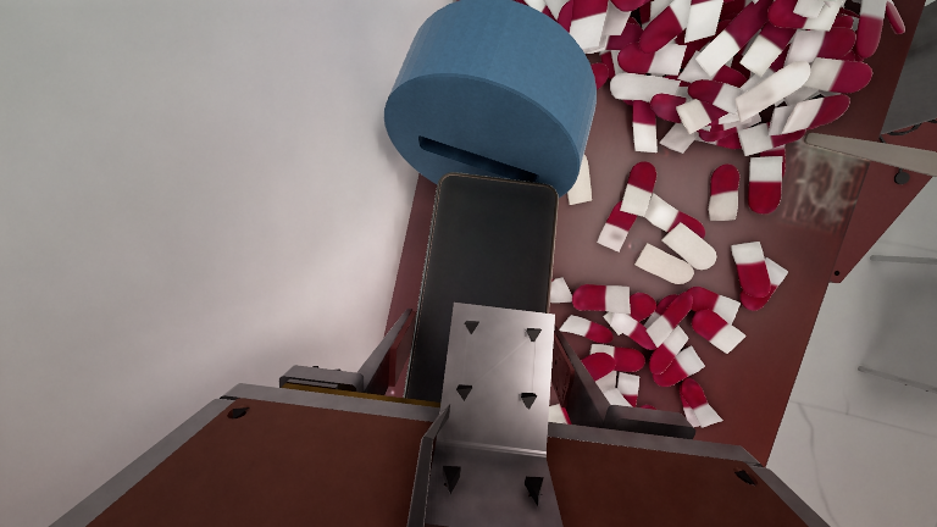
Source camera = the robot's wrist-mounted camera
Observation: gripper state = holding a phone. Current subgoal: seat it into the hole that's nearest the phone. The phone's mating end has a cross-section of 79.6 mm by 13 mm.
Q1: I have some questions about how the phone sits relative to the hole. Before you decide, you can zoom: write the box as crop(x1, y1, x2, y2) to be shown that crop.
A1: crop(310, 70, 620, 380)
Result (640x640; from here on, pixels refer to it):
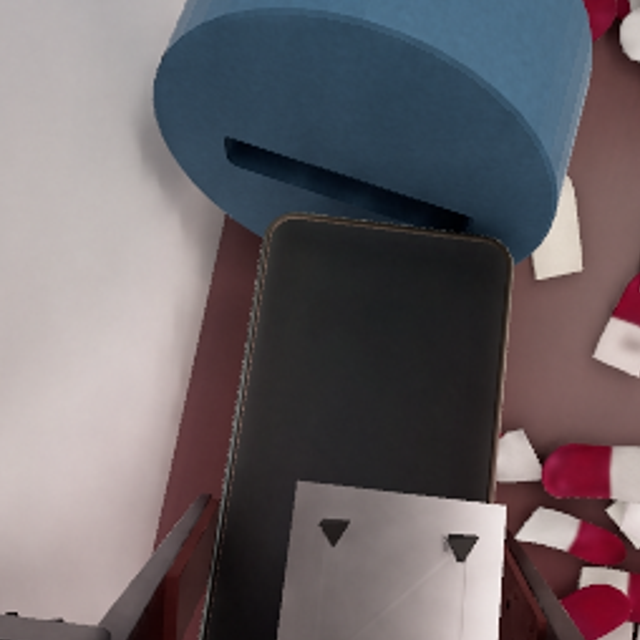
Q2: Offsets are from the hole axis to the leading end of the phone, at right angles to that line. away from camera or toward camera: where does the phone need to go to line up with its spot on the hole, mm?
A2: toward camera, 3.3 mm
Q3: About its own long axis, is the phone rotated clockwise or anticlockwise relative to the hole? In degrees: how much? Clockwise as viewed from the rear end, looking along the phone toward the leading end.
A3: 4° anticlockwise
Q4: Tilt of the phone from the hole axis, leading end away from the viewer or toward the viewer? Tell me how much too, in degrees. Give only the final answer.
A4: 1° toward
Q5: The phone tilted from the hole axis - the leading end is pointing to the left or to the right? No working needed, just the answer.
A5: Left
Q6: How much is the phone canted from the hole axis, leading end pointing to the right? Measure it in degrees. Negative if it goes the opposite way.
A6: -10
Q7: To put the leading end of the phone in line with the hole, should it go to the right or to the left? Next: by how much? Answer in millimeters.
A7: 17.0 mm left
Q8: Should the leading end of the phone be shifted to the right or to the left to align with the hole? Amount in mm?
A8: 17.0 mm left
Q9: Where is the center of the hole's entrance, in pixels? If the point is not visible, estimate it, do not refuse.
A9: (347, 190)
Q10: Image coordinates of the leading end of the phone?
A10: (390, 230)
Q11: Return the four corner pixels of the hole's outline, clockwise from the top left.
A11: (222, 134), (476, 218), (461, 241), (227, 163)
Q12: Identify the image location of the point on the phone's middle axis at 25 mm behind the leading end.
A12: (381, 303)
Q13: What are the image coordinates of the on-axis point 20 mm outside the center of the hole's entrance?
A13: (328, 245)
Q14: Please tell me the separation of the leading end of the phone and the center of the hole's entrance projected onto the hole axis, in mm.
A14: 6.5
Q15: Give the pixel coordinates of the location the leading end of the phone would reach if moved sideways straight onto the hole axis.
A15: (341, 208)
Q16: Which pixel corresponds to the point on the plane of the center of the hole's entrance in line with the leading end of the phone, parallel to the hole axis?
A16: (395, 212)
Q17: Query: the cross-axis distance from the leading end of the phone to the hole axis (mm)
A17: 17.3
